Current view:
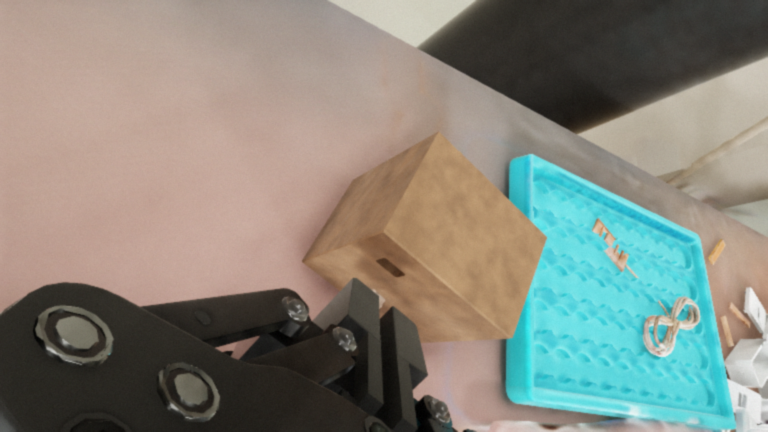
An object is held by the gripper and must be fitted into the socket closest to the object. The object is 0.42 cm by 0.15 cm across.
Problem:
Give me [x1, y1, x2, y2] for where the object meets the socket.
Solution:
[340, 240, 440, 340]
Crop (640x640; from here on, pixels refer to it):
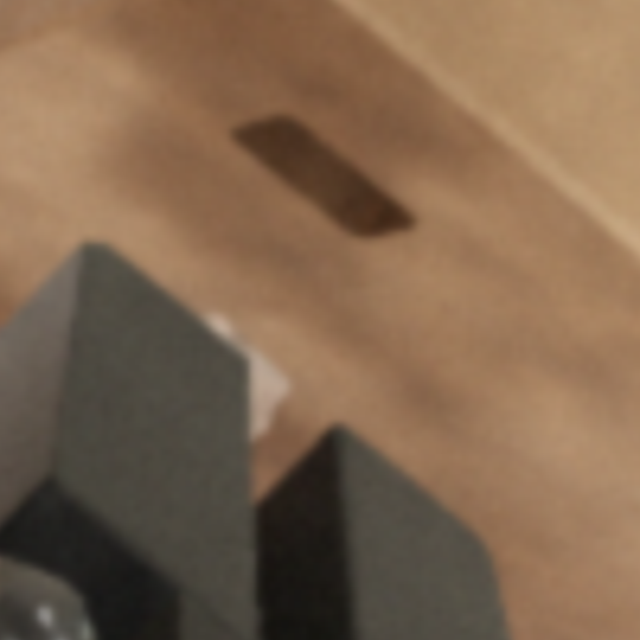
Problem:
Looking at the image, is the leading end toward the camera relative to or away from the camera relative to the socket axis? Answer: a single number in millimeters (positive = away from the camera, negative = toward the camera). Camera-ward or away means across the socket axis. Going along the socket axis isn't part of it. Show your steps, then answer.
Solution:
Leading end at [247, 348], socket at [323, 178]
Gap along the axis ≈ 7.5 mm
Pushed straight in, it lands at [332, 183]
Its miss has a component of 0.0 px toward the camera
Scale that way ≈ 11.41 px/mm
Offset = 0.0 / 11.41 = 0.0 mm
=> 0.0
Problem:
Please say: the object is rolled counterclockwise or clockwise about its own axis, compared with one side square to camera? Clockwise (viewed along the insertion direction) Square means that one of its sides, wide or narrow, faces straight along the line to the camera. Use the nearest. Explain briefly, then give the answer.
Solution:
Across its leading end, its midline runs from [208, 311] to [285, 384]
Square to the camera, that would run from [199, 316] to [295, 380]
So it's rolled about 25° clockwise
=> Clockwise
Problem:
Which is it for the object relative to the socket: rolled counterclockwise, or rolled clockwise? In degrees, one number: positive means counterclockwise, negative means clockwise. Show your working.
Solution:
Across its leading end, its midline runs from [208, 311] to [285, 384]
Matched to the socket, that would run from [207, 311] to [286, 384]
So it's rolled about 2° clockwise
=> -2
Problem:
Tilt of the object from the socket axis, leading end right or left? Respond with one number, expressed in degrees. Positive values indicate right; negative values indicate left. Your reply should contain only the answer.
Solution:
5
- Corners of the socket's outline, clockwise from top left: [222, 131], [287, 112], [424, 225], [357, 240]
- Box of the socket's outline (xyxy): [222, 112, 424, 240]
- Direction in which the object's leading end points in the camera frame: [0.50, -0.70, 0.50]
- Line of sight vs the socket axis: 65 degrees
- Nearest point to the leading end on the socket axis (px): [237, 343]
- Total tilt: 5 degrees
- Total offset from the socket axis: 0.4 mm
